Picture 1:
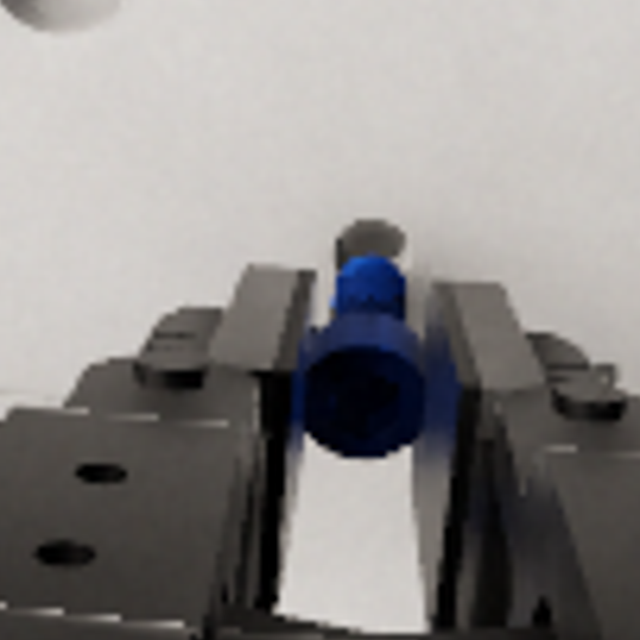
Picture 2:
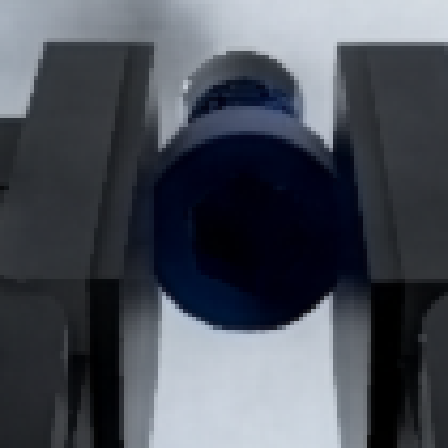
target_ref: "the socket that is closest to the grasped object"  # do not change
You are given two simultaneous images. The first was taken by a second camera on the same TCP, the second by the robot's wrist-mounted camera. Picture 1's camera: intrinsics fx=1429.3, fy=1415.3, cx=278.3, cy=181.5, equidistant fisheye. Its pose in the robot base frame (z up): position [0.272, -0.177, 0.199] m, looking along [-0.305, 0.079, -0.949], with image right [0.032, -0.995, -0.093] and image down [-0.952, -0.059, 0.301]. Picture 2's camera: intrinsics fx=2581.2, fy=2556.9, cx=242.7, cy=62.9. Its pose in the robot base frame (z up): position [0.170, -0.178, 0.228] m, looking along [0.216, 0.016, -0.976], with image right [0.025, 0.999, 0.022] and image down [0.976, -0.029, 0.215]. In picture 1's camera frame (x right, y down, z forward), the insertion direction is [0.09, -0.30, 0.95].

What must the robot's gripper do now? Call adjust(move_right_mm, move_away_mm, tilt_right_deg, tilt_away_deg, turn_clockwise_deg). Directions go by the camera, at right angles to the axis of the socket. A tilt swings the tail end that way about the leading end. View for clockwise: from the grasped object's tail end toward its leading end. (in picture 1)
adjust(-0.1, -0.4, -1, -2, 0)
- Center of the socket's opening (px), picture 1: [372, 255]
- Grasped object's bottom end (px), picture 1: [370, 286]
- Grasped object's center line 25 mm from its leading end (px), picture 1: [364, 389]
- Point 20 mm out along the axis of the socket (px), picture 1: [366, 322]
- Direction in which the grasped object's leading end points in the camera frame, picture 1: [0.08, -0.33, 0.94]
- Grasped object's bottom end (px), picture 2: [242, 133]
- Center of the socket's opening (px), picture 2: [241, 110]
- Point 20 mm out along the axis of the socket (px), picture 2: [247, 180]
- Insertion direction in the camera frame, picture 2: [-0.02, -0.22, 0.98]
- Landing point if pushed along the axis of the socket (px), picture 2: [240, 105]
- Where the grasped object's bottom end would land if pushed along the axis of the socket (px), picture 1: [373, 258]
